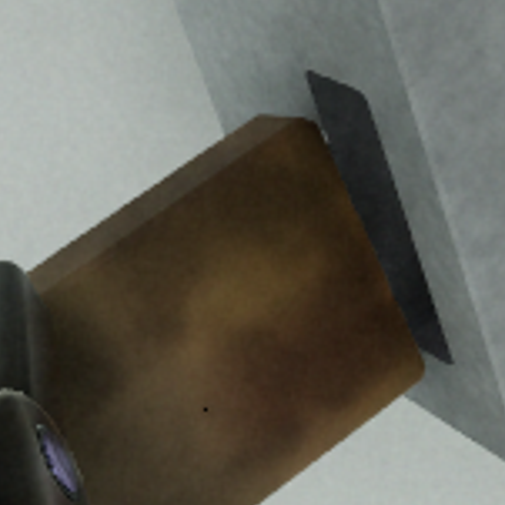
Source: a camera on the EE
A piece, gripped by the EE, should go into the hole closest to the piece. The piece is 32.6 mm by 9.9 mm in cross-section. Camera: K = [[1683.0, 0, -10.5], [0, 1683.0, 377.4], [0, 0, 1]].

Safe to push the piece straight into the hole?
No. Swing the piece's back end 4° up in the image and 6° farther from the camera, pivoting on its leading end. Turn it 9° clockwise, as seen from its back end. Move the piece 4 mm closer to the camera. Then push it straight in.

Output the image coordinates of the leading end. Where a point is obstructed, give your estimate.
(349, 242)

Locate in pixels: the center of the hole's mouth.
(380, 221)

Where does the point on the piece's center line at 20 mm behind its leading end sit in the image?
(205, 347)

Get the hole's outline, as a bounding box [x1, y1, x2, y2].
[302, 67, 455, 369]

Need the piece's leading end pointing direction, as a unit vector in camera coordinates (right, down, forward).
[0.79, -0.56, 0.24]

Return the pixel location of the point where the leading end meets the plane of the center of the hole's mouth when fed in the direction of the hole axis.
(367, 231)

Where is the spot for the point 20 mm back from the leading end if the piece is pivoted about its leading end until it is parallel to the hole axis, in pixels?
(192, 339)
